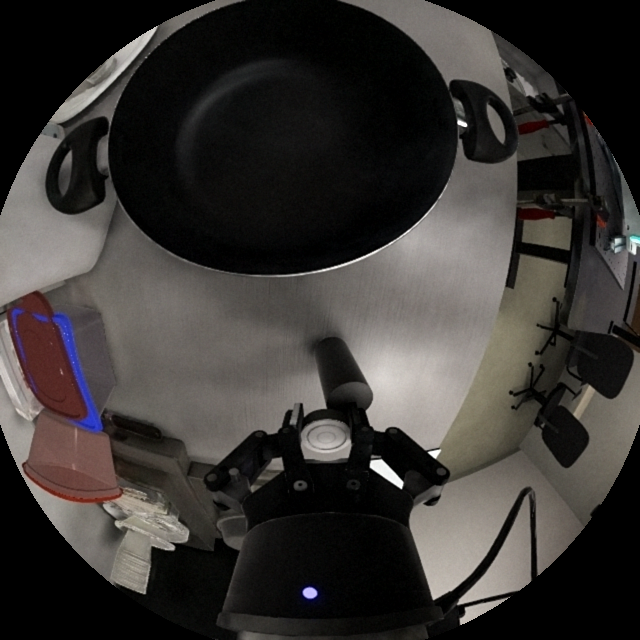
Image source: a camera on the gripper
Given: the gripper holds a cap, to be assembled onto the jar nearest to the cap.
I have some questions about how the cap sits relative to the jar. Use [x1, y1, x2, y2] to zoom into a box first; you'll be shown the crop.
[200, 350, 380, 530]
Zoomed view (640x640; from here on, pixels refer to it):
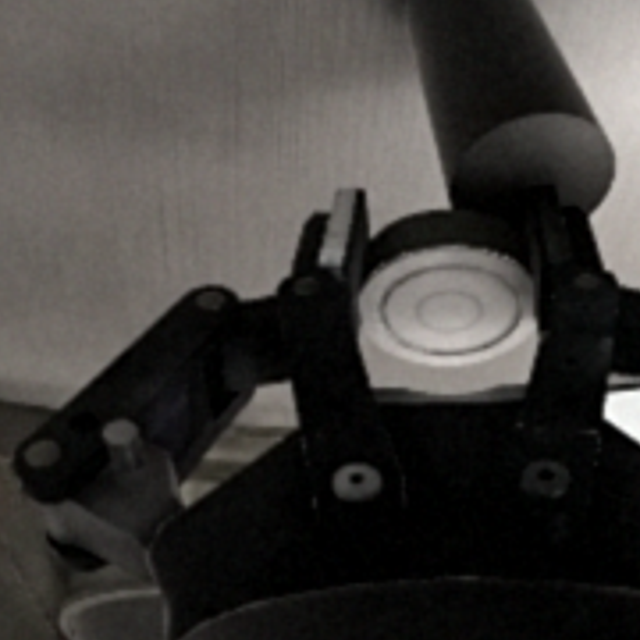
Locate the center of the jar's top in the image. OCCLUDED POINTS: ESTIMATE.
(534,184)
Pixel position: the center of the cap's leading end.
(447,271)
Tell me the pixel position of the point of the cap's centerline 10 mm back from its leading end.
(449,303)
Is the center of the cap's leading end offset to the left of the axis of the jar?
yes
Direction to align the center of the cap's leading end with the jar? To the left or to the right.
right
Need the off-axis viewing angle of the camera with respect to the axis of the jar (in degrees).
43.3°
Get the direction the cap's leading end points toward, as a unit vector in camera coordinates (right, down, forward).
[-0.01, -0.36, 0.93]
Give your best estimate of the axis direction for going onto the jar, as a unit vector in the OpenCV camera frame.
[-0.13, -0.35, 0.93]
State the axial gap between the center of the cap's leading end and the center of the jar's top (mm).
10 mm
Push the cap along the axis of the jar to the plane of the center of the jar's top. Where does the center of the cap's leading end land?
(441,242)
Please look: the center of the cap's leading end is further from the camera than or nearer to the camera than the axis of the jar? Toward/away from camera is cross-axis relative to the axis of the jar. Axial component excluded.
further
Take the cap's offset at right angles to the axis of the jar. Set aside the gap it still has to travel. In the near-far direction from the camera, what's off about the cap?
It's too far from the camera.
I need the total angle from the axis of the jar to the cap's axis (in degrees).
7.2°
